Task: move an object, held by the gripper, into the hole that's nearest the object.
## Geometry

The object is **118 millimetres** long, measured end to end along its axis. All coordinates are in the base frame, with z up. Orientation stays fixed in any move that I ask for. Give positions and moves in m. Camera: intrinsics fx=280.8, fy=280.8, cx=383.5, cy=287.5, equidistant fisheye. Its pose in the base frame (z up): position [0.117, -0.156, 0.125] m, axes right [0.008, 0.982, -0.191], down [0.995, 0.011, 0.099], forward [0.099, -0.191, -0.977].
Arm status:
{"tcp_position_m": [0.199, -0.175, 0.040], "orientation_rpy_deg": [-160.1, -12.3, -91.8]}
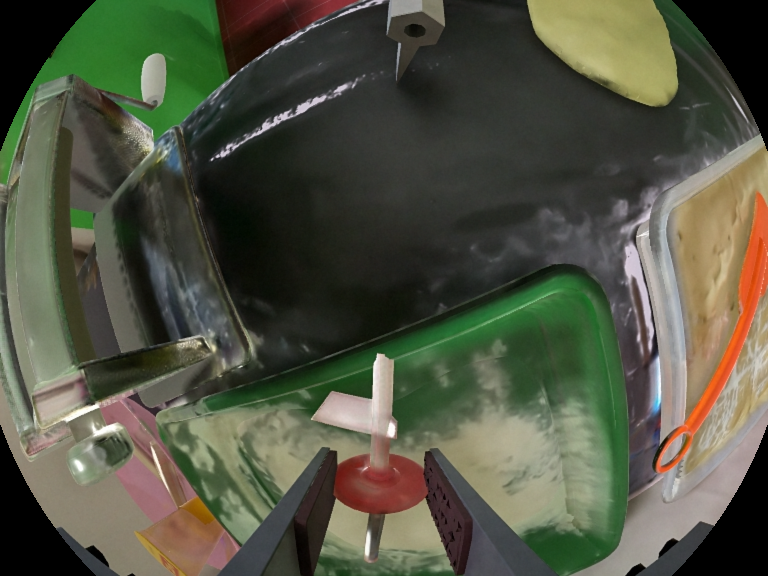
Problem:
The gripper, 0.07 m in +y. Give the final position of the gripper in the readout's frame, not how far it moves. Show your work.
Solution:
Now at [0.199, -0.175, 0.040]
Move by [0.000, 0.070, 0.000]
x: 0.199 + 0.000 = 0.199
y: -0.175 + 0.070 = -0.105
z: 0.040 + 0.000 = 0.040
Final answer: [0.199, -0.105, 0.040]
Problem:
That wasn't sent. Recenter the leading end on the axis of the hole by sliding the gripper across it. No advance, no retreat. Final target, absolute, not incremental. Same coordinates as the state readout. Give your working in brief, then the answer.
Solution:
Now at [0.199, -0.175, 0.040]
Move by [0.000, 0.006, -0.001]
x: 0.199 + 0.000 = 0.199
y: -0.175 + 0.006 = -0.169
z: 0.040 - 0.001 = 0.039
Final answer: [0.199, -0.169, 0.039]
